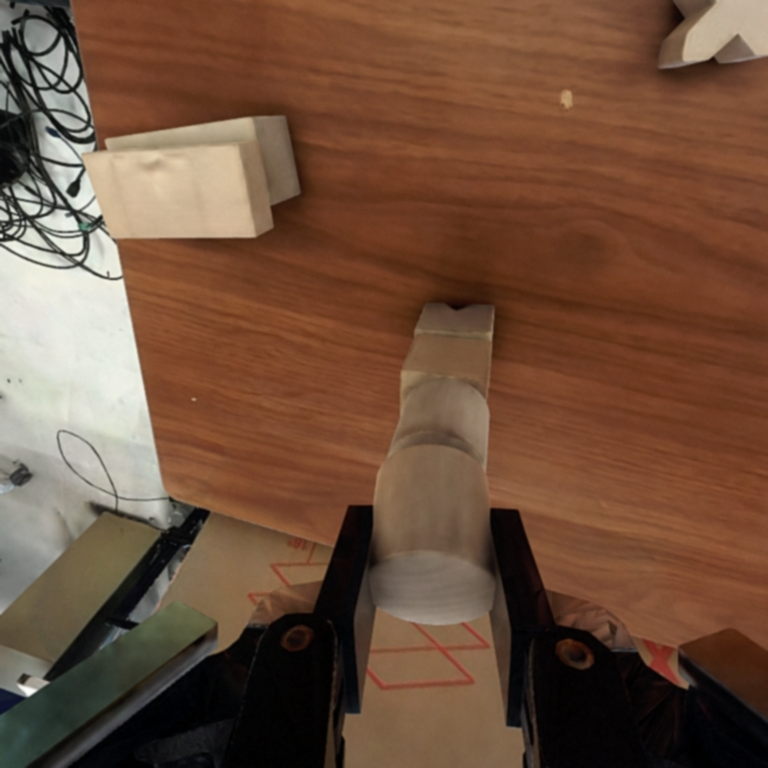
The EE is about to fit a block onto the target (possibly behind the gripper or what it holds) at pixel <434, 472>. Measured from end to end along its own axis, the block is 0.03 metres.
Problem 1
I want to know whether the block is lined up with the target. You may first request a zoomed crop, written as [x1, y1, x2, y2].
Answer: [340, 320, 630, 610]
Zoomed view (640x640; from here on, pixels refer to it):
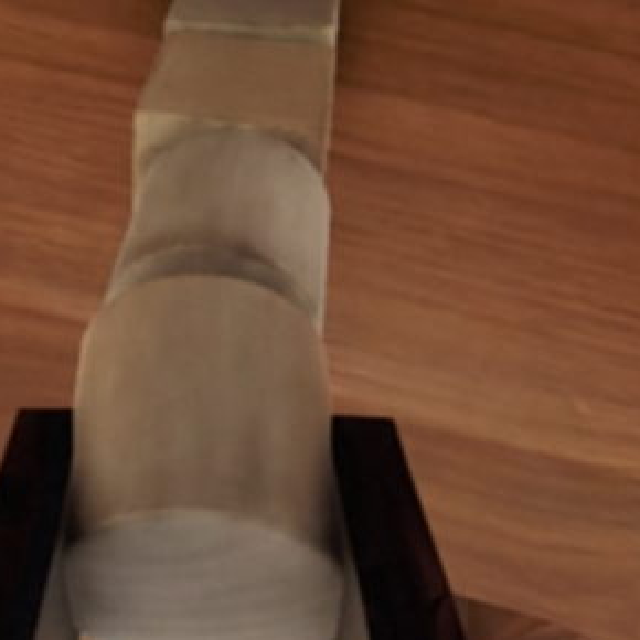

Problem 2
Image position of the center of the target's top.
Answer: (207, 337)

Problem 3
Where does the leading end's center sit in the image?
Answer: (202, 359)

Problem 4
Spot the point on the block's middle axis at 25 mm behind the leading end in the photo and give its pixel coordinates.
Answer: (201, 556)

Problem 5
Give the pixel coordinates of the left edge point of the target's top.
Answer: (100, 311)

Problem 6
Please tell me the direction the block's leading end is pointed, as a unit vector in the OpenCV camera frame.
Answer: [0.09, -0.60, 0.80]

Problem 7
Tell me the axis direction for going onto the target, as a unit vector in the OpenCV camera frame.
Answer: [0.23, -0.51, 0.83]

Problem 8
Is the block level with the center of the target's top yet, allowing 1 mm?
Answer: no

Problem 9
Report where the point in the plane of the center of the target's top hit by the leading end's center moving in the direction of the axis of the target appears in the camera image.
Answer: (213, 304)

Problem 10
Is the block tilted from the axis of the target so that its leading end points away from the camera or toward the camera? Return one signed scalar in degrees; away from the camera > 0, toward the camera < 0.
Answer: -5

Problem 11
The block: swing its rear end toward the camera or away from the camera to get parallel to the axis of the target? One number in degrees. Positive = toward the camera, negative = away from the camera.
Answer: 5

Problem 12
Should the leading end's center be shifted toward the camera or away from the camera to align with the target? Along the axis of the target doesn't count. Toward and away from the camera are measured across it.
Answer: away

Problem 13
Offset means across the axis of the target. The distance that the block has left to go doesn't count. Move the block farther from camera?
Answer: Yes
